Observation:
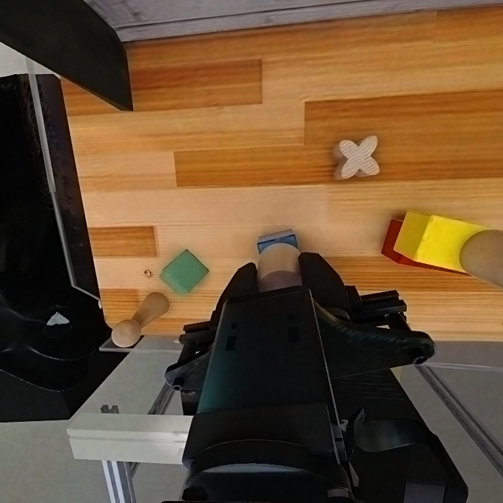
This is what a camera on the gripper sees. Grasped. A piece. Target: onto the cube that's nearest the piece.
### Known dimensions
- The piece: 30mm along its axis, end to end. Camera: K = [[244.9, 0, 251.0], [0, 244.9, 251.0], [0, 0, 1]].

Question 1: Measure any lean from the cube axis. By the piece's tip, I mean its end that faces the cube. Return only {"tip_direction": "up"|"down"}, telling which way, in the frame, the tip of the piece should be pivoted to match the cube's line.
{"tip_direction": "down"}
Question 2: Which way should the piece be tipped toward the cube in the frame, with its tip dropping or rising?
dropping
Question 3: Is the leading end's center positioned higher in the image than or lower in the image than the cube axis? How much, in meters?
Higher, 0.0036 m
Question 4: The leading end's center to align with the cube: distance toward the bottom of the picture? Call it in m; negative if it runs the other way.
0.0036
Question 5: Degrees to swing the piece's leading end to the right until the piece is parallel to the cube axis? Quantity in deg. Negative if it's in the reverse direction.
1
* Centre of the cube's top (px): (280, 258)
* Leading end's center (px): (280, 262)
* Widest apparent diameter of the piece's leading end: 45 px
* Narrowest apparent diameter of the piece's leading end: 37 px
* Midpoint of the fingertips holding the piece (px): (280, 271)
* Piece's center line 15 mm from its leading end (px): (281, 275)
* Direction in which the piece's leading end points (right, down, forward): [0.07, -0.49, 0.87]
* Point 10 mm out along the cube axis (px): (280, 261)
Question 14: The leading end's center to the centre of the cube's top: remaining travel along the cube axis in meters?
Hard to tell at this size: roughly 0.0180 to 0.0370 m. A closer look would settle it.
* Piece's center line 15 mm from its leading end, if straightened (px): (280, 269)
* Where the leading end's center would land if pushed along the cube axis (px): (279, 253)
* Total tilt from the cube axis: 16 degrees
